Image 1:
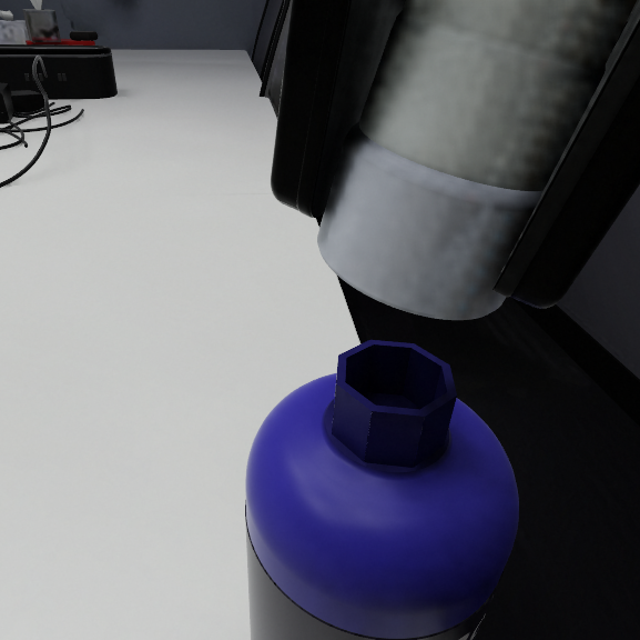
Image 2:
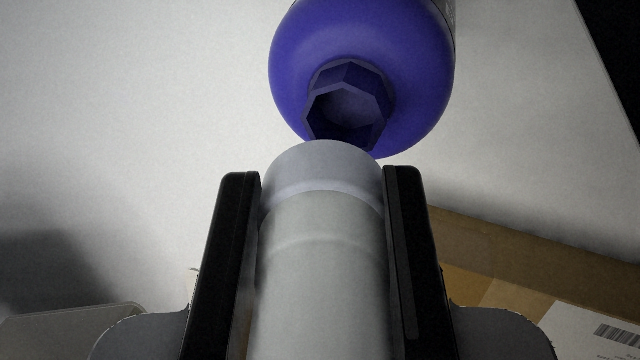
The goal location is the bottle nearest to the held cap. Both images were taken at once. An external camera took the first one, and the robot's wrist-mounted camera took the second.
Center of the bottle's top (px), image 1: x=394, y=374
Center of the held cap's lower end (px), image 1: x=408, y=264
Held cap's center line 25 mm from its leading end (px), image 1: x=492, y=55
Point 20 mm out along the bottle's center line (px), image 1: x=414, y=261
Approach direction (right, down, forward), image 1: [-0.02, 0.84, 0.54]
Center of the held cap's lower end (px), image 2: x=324, y=192
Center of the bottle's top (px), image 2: x=342, y=122
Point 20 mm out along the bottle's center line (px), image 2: x=324, y=172
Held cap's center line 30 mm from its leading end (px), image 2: x=321, y=308
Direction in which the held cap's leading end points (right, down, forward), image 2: [0.02, -0.55, 0.83]
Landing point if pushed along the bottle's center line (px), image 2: x=343, y=137
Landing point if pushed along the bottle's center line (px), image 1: x=387, y=389
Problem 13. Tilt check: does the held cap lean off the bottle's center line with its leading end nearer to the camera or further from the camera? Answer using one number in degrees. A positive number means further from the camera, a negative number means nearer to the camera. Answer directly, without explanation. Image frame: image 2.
+6
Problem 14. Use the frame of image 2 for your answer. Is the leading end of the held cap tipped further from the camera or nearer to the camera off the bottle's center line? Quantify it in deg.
Further, 6 deg
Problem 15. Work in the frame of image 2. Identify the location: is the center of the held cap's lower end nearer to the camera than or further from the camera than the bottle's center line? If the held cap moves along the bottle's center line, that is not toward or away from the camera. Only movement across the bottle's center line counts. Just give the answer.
Further
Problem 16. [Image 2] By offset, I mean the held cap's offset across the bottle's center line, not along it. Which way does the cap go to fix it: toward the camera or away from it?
Toward the camera, 3.8 mm.
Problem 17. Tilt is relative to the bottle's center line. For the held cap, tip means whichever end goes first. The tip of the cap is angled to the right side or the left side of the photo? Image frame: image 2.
It is angled to the left side.
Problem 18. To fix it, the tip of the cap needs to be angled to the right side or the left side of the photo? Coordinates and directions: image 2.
It needs to be angled to the right side.
